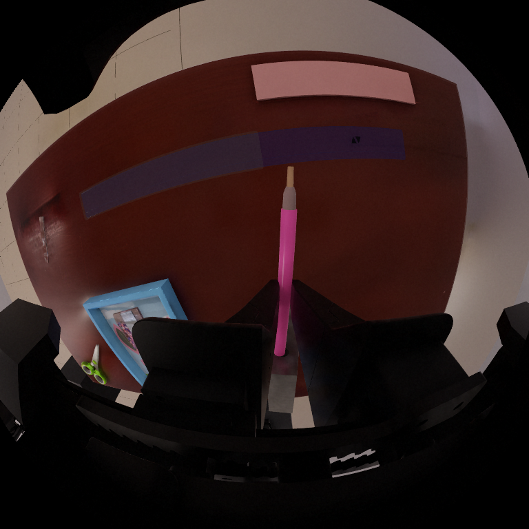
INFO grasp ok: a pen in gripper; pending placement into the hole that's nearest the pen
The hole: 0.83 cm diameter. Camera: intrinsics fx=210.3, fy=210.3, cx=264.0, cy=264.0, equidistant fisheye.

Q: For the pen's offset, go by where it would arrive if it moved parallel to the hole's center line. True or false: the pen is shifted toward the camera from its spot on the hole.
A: True

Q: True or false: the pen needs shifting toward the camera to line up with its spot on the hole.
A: False

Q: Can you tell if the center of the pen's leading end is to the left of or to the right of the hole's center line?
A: Left

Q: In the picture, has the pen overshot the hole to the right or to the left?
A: It has overshot to the left.

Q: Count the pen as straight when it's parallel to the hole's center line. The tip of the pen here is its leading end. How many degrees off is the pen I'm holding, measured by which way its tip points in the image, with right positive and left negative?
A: -3.2°

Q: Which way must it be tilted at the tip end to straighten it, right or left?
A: right
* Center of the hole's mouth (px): (282, 352)
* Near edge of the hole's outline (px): (282, 357)
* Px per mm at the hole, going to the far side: 1.1
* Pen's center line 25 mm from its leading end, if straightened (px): (279, 323)
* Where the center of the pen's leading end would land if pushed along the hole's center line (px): (279, 354)
